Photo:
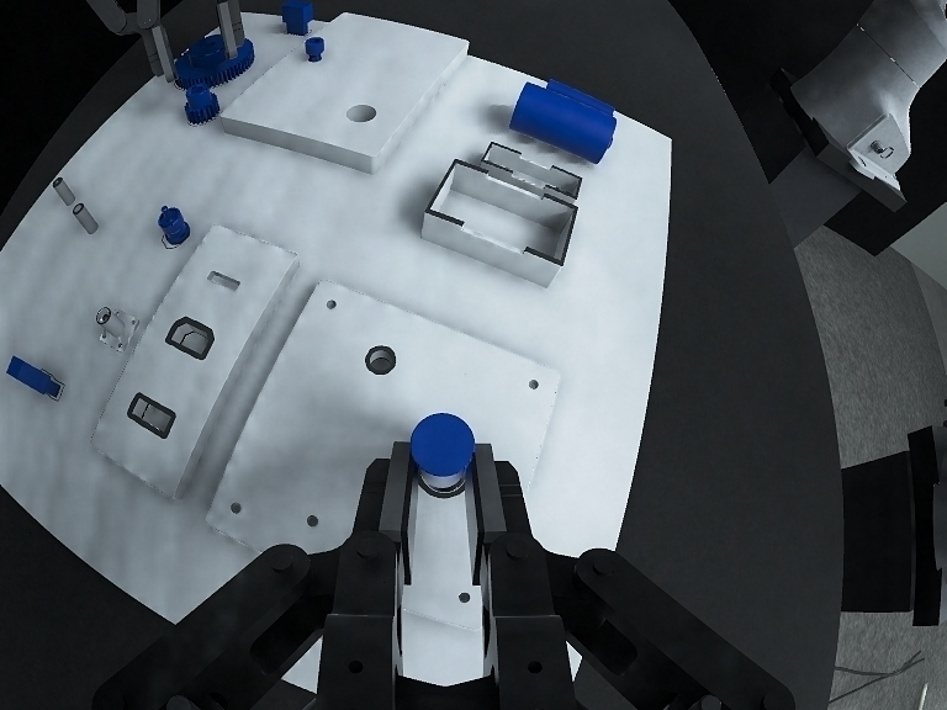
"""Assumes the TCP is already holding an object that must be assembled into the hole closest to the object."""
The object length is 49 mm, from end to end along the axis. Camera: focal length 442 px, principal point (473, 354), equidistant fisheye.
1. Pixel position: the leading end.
(441, 465)

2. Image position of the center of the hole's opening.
(444, 469)

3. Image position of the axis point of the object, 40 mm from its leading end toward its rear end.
(442, 449)

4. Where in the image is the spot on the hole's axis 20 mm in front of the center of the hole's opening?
(451, 462)

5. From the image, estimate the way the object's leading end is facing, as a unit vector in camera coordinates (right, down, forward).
[-0.07, 0.35, 0.93]

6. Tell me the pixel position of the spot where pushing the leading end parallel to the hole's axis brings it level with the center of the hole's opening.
(439, 468)

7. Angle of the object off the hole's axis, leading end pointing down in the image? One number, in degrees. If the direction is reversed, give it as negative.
-1.3

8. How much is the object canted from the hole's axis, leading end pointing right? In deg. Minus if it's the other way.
6.5
